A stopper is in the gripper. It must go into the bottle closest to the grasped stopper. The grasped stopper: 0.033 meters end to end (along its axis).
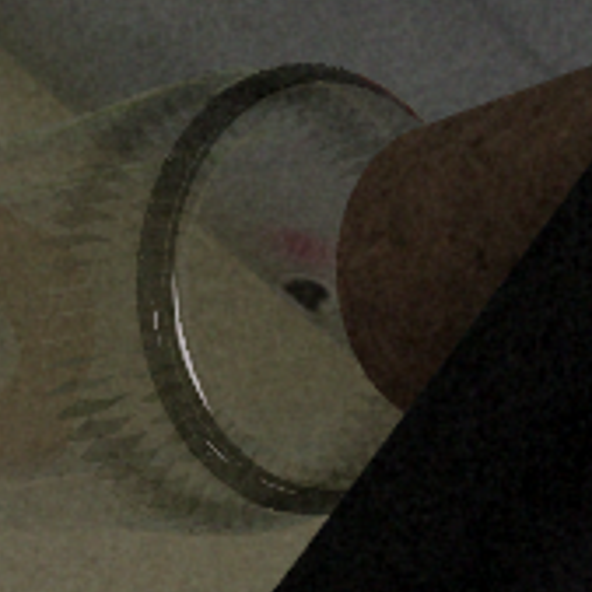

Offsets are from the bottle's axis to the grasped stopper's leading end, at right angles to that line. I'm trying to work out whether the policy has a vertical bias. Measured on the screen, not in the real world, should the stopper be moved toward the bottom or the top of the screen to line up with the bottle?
Top
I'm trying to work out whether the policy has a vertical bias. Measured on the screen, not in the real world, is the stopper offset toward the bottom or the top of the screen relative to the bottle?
Bottom
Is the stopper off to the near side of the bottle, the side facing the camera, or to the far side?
near
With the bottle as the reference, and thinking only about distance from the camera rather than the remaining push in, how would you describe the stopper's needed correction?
Further from the camera
